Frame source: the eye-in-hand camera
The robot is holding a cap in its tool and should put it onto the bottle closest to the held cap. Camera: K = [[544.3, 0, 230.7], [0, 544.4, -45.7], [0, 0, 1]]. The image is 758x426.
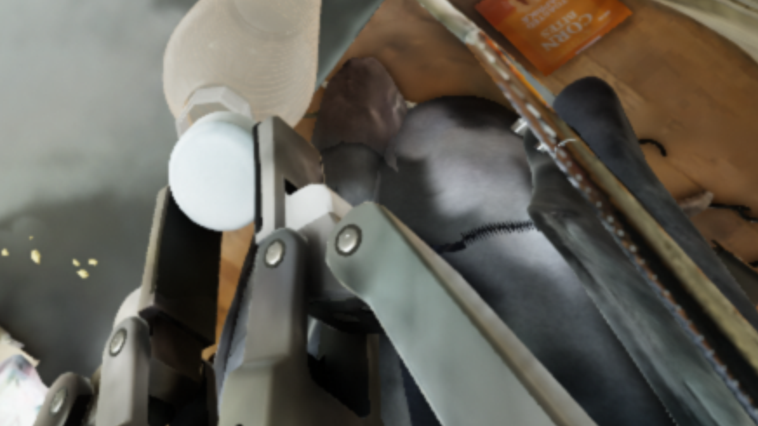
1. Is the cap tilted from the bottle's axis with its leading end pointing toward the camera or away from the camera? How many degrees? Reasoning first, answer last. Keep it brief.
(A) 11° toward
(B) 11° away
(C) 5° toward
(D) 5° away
If it were straight, the cap would be seen about 32° from end-on
It's seen about 21° from end-on
Its tail end leans 32 - 21 = 11° toward the camera, so its leading end points away from the camera
Answer: B

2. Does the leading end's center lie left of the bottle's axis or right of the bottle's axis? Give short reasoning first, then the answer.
Leading end at [228, 161], bottle at [212, 133]
Gap along the axis ≈ 10.9 mm
Pushed straight on, it lands at [234, 143]
Its miss has a component of 24.2 px right
Scale that way ≈ 3.17 px/mm
Offset = 24.2 / 3.17 = 7.6 mm
Answer: right

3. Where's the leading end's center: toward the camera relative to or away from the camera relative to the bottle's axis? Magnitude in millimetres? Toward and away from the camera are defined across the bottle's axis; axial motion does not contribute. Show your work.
Leading end at [228, 161], bottle at [212, 133]
Gap along the axis ≈ 10.9 mm
Pushed straight on, it lands at [234, 143]
Its miss has a component of 0.5 px away from the camera
Scale that way ≈ 2.86 px/mm
Offset = 0.5 / 2.86 = 0.2 mm
Answer: 0.2 mm away

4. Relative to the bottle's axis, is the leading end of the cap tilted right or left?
right

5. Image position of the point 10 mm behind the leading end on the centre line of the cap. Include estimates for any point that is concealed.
[221, 173]

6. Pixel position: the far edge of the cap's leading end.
[209, 207]

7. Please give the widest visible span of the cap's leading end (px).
104

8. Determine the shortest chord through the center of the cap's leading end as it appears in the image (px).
97

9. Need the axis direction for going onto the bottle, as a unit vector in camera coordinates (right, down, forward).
[0.18, -0.17, 0.97]

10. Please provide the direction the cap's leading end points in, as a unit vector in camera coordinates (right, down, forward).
[0.18, 0.04, 0.98]

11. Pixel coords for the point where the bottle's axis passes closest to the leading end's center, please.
[204, 150]
